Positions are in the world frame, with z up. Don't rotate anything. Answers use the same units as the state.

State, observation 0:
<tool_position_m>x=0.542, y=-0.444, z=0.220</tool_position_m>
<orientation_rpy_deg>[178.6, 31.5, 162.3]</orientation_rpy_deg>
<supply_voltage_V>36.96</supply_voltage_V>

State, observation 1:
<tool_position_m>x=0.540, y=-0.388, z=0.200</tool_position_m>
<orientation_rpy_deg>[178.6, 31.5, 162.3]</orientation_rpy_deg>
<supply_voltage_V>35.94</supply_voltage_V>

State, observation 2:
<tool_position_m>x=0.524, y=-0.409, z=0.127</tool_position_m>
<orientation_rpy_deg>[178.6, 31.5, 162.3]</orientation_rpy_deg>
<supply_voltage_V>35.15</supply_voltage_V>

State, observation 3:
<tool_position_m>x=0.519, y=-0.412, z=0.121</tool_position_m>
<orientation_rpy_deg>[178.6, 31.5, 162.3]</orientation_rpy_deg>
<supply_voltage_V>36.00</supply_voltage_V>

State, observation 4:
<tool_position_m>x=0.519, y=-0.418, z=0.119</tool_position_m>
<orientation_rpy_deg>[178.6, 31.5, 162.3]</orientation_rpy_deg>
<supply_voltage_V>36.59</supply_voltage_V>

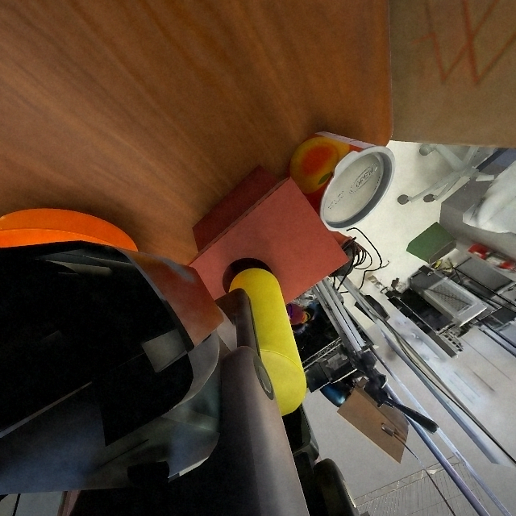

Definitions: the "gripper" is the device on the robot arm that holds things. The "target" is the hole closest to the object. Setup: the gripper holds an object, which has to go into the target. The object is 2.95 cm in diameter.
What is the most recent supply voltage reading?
36.59 V

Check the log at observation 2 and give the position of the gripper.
x=0.524, y=-0.409, z=0.127
